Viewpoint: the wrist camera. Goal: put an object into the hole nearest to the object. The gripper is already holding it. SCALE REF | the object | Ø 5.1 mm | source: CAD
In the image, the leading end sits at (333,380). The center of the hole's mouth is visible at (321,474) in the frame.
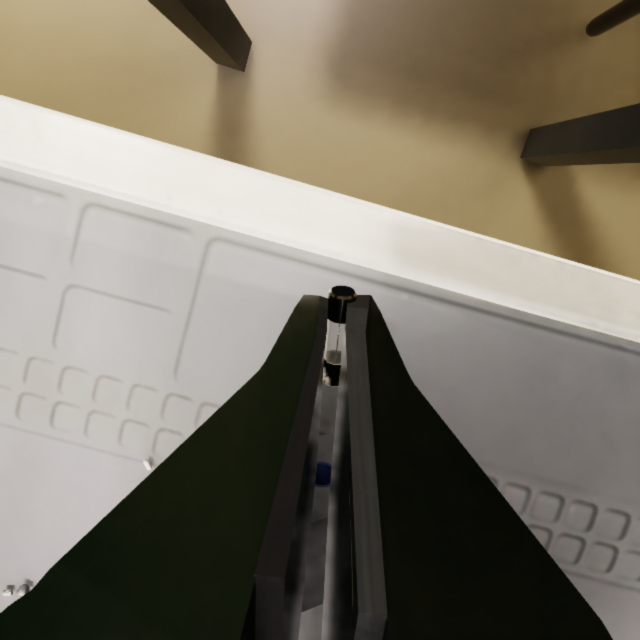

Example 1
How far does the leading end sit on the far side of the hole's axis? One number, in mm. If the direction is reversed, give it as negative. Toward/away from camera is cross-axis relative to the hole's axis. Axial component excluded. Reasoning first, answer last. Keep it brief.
Leading end at (333,380), hole at (321,474)
Gap along the axis ≈ 26.2 mm
Pushed straight in, it lands at (322,474)
Its miss has a component of 0.0 px away from the camera
Scale that way ≈ 3.47 px/mm
Offset = 0.0 / 3.47 = 0.0 mm
So: 0.0
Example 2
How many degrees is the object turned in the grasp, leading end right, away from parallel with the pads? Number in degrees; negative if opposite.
0
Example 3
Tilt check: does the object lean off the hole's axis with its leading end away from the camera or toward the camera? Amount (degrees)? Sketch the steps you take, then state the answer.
If it were straight, the object would be seen about 51° from end-on
It's seen about 55° from end-on
Its rear end leans 55 - 51 = 4° away from the camera, so its leading end points toward the camera
So: 4° toward
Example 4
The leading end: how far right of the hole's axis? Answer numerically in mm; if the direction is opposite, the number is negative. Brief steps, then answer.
Leading end at (333,380), hole at (321,474)
Gap along the axis ≈ 26.2 mm
Pushed straight in, it lands at (322,474)
Its miss has a component of 1.3 px right
Scale that way ≈ 4.61 px/mm
Offset = 1.3 / 4.61 = 0.3 mm
So: 0.3
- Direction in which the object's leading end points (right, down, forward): [-0.08, 0.87, 0.50]
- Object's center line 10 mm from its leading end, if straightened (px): (338,338)
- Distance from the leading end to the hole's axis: 0.3 mm
